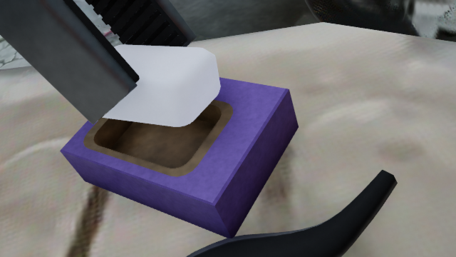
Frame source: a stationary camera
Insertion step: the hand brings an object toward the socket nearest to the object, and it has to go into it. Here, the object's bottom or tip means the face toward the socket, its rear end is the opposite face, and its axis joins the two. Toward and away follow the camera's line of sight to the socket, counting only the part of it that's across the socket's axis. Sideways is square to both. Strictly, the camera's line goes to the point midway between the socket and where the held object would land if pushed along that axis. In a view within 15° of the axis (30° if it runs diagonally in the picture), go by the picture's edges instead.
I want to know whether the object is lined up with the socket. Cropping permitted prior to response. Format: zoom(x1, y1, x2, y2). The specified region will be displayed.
zoom(70, 0, 310, 240)
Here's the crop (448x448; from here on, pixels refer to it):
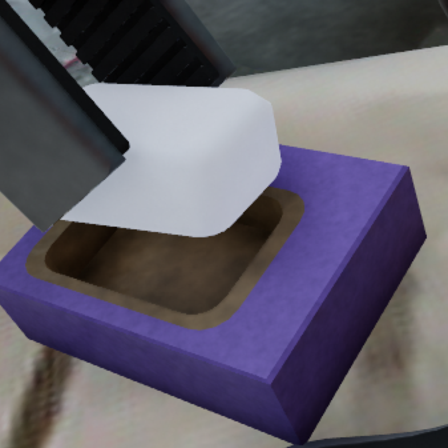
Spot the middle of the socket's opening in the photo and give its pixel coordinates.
[160, 234]
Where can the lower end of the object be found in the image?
[158, 195]
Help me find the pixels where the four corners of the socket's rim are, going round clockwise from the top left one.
[122, 165], [293, 202], [208, 321], [33, 265]
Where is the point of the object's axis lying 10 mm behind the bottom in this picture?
[144, 143]
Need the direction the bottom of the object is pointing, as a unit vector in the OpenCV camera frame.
[0.14, 0.85, 0.51]
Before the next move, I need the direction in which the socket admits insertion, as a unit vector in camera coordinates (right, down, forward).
[0.28, 0.68, 0.68]
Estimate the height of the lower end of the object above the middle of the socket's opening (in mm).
5.9 mm
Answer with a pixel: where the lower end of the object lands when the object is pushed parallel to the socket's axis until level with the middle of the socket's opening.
[171, 219]
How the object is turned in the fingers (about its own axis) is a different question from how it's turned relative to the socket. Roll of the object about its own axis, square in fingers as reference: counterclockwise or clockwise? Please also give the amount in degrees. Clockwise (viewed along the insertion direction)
Clockwise, 1.1°
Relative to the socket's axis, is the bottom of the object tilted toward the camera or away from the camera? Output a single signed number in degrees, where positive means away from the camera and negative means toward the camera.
-9.6
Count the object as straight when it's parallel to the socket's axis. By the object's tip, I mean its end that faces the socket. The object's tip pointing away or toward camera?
toward
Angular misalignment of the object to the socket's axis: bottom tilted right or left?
Left
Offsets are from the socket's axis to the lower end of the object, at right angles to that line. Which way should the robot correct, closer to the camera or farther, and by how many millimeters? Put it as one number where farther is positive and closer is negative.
-2.3 mm
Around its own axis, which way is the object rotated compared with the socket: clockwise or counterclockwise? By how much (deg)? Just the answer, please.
Counterclockwise, 8.6°
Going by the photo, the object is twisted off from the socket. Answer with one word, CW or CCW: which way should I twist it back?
CW
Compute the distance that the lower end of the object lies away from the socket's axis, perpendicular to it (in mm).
3.8 mm
